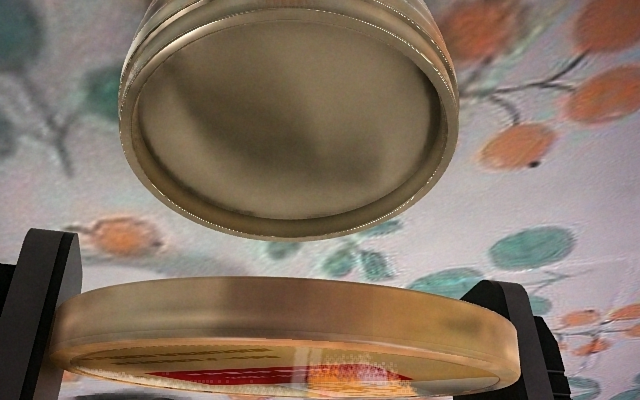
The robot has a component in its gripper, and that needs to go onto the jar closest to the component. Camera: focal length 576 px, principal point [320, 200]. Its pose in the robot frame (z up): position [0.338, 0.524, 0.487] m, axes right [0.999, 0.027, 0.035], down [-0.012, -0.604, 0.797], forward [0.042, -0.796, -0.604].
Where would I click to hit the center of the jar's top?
[291, 152]
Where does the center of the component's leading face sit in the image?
[289, 335]
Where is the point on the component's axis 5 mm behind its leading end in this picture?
[287, 365]
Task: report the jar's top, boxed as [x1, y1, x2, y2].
[117, 9, 460, 242]
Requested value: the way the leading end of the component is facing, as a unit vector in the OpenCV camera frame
[0.03, -0.92, 0.40]
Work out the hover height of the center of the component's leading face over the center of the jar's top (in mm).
41.9 mm
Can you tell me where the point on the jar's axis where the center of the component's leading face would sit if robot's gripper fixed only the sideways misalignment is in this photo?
[292, 334]
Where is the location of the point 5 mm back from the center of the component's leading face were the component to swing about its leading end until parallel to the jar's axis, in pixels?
[289, 363]
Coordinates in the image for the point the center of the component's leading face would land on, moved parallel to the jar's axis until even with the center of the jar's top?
[289, 154]
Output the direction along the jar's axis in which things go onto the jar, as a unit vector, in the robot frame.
[0.00, 0.00, -1.00]
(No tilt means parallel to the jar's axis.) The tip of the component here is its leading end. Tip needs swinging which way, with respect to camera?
Away from the camera.
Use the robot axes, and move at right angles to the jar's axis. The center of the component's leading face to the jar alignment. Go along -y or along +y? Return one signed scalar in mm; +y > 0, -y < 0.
0.6
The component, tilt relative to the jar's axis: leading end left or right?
Right
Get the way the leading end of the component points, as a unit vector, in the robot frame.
[0.06, 0.24, -0.97]
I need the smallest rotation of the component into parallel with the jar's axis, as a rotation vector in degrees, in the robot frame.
[-14, 3, 0]
